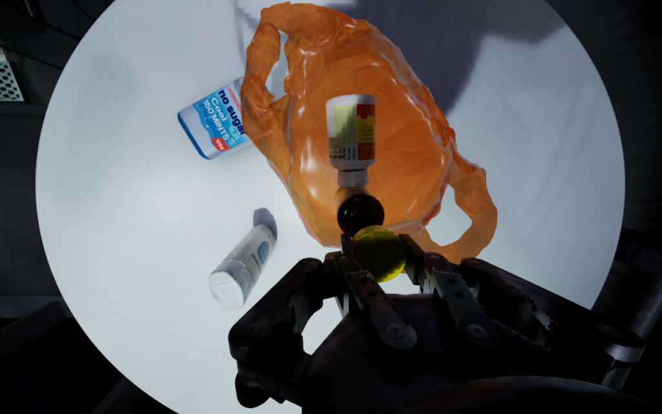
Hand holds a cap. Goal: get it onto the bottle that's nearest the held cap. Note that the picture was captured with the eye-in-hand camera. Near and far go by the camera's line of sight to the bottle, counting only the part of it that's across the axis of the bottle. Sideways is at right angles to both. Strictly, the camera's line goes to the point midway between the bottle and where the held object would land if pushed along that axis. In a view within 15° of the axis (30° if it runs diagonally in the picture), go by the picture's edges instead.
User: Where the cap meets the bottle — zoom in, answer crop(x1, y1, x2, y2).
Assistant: crop(310, 170, 420, 280)
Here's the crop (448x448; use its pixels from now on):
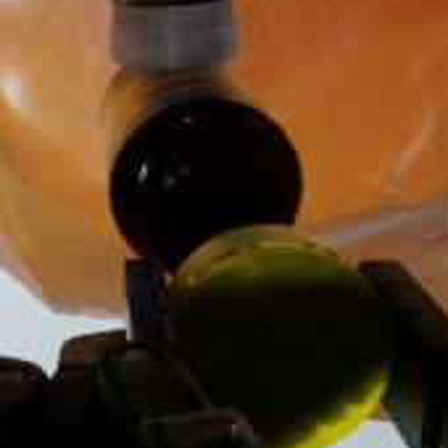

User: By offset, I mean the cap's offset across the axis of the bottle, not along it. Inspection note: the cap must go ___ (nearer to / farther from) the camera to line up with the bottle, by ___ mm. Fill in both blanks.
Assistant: Nearer to, 5 mm

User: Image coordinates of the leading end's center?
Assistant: (263, 323)

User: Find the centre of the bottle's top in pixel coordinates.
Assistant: (221, 229)

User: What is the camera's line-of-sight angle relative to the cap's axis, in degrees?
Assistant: 28

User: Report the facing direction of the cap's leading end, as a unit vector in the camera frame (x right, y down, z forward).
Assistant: [0.00, -0.24, 0.97]

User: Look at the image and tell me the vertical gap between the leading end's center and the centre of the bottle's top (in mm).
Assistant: 36

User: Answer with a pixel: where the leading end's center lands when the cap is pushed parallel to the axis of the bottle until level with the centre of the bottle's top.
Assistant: (231, 245)

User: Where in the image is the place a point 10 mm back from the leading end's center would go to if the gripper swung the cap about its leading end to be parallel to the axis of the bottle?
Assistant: (274, 351)
